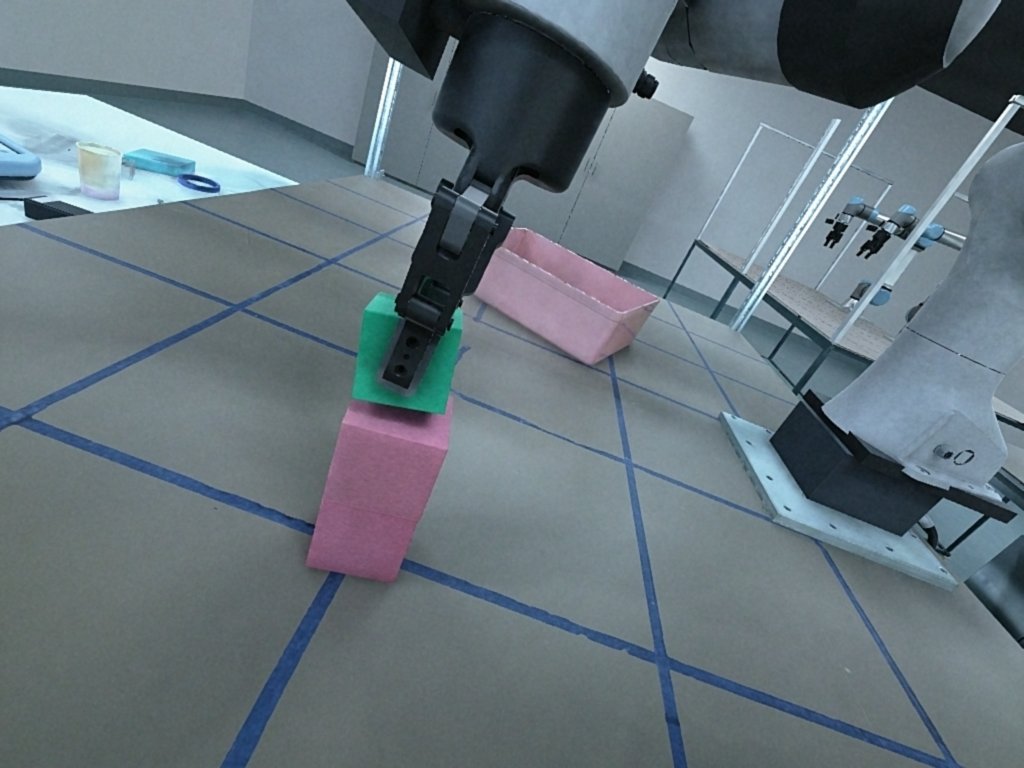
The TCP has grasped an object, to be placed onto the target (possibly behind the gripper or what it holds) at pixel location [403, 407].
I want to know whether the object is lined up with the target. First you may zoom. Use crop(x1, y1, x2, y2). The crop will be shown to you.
crop(260, 340, 490, 570)
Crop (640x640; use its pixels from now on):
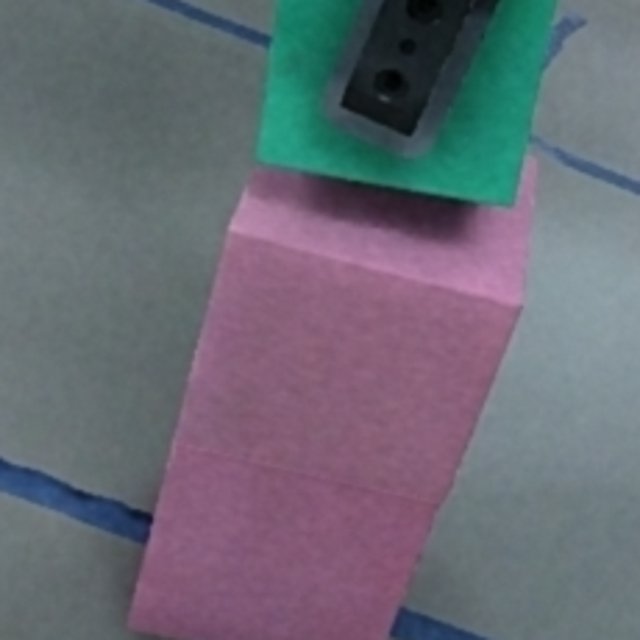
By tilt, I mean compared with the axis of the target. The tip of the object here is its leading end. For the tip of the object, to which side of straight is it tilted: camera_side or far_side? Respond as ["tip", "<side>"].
["tip", "camera_side"]
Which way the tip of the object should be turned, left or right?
It should be turned to the left.
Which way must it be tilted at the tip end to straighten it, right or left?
left
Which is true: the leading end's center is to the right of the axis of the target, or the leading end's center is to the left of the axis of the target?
Left
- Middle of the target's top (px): (399,187)
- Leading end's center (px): (400,141)
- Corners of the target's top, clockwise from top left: (289,83), (539,156), (525,306), (225,227)
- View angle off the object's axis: 67°
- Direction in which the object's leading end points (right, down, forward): [-0.23, 0.91, 0.33]
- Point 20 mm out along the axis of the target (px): (424,111)
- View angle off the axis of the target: 56°
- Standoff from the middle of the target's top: 10.8 mm
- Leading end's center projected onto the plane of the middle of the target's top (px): (387,183)
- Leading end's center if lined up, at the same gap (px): (413,146)
